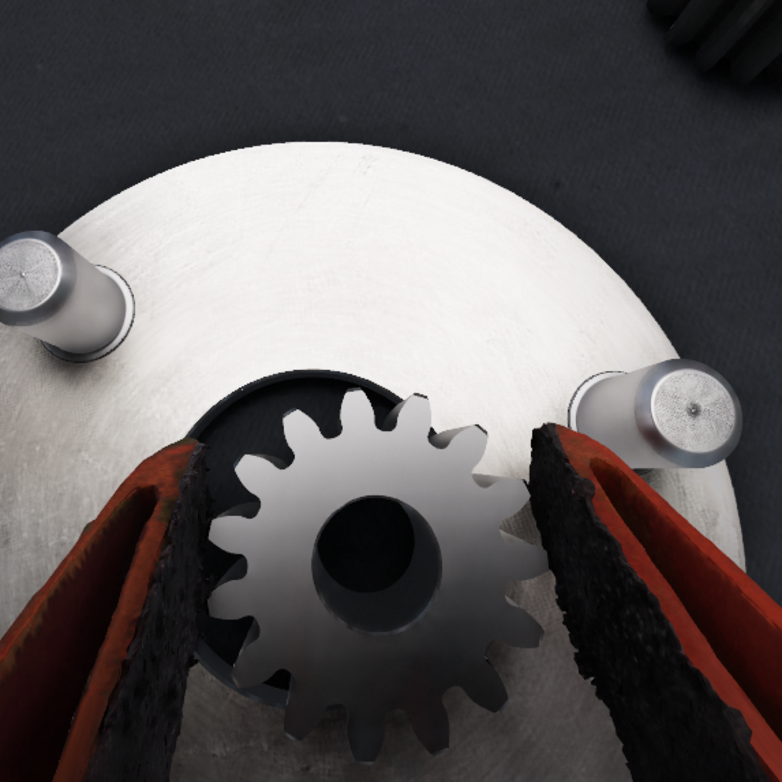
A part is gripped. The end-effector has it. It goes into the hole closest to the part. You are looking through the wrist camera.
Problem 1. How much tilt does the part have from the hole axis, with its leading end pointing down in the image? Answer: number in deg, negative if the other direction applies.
-1
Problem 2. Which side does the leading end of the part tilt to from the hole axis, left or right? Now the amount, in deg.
left, 1°
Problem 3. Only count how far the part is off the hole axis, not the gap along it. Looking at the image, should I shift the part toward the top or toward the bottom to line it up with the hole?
Shift it toward the top of the image.
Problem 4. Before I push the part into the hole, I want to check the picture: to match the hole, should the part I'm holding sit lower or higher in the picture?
higher
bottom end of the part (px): (365,539)
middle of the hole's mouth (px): (311,529)
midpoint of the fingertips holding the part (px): (370,493)
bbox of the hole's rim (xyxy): [155, 371, 468, 709]
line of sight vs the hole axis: 5°
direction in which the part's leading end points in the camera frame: [0.00, 0.27, 0.96]
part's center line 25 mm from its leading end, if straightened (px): (372,559)
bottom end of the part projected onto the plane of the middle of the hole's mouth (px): (364,537)
